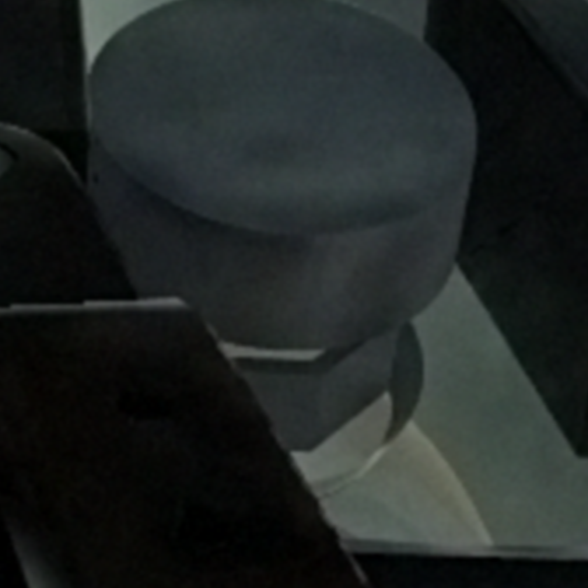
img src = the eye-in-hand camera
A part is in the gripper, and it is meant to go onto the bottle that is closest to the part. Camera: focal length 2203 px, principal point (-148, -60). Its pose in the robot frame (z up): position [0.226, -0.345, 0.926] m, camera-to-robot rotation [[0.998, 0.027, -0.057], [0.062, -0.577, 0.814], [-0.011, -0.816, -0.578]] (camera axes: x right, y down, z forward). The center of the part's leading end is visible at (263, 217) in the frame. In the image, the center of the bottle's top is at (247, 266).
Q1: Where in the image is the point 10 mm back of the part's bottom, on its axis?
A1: (278, 112)

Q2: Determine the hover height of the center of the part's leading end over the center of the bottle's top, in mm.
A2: 1.3

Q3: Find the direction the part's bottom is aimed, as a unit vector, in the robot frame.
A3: [0.00, 0.00, -1.00]

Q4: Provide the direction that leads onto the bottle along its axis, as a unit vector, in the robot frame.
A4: [0.00, 0.00, -1.00]

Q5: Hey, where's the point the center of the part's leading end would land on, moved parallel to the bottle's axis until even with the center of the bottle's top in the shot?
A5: (262, 229)

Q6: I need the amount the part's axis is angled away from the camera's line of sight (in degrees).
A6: 48

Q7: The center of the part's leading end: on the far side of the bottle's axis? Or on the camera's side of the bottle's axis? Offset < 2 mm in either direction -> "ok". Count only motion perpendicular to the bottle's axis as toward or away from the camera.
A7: far side

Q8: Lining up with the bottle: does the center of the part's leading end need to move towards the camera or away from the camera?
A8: towards

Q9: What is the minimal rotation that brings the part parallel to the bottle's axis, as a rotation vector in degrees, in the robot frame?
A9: [0, 0, 0]

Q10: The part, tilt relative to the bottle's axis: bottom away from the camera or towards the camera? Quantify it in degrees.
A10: 0 deg

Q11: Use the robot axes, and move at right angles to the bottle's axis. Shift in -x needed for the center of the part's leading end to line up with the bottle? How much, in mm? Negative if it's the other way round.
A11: 1.4

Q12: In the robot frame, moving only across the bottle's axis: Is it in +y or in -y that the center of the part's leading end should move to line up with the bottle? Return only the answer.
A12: -y
